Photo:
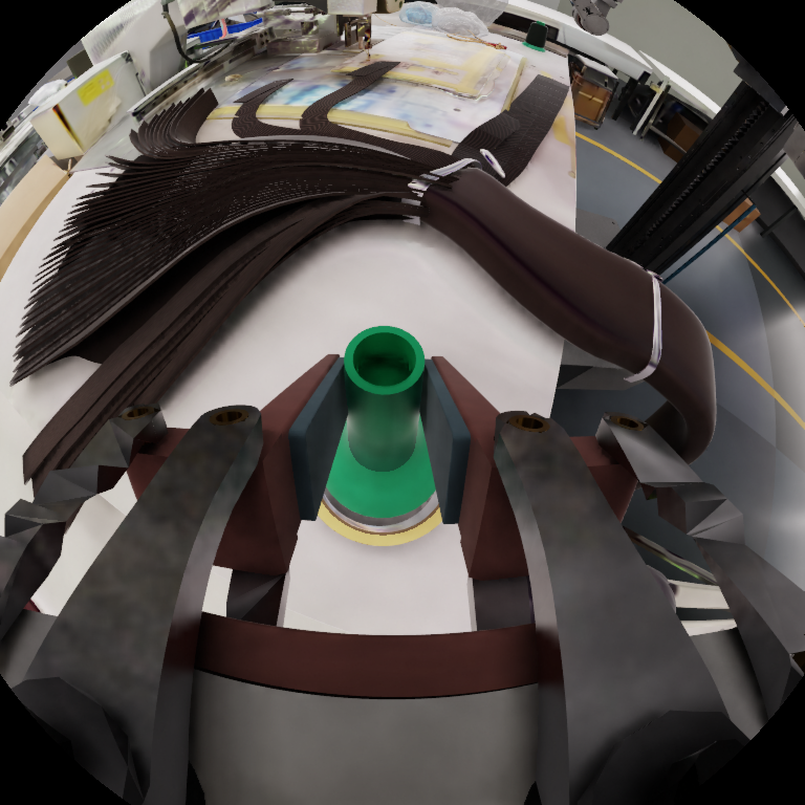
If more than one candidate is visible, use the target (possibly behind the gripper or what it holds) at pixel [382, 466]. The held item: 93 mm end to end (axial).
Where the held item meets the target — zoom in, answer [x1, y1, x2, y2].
[250, 270, 560, 580]
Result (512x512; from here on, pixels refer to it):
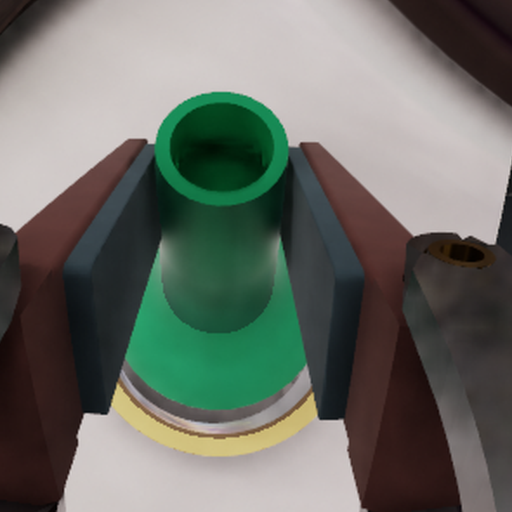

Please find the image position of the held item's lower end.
(217, 302)

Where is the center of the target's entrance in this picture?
(217, 325)

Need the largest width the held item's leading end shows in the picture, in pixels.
211 px

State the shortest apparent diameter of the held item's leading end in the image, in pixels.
203 px

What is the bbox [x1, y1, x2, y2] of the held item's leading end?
[111, 205, 322, 409]

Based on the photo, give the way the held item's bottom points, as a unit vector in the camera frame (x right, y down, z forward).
[-0.07, 0.41, 0.91]

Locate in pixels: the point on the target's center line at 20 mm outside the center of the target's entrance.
(218, 322)

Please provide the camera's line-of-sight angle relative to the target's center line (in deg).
3 degrees

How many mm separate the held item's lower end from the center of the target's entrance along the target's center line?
Unclear from nearly end-on: probably 12 to 33 mm. A look from the side would help.

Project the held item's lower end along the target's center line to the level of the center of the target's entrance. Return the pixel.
(217, 306)

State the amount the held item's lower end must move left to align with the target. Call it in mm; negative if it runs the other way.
0

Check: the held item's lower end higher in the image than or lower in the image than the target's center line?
Higher

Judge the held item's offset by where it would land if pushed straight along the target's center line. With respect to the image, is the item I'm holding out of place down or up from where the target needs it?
up

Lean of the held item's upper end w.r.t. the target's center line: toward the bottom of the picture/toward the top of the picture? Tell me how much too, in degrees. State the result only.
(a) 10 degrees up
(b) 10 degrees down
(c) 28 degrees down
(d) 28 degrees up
a

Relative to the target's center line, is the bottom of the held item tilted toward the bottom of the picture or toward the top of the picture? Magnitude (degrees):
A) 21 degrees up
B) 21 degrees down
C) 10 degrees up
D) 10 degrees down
D
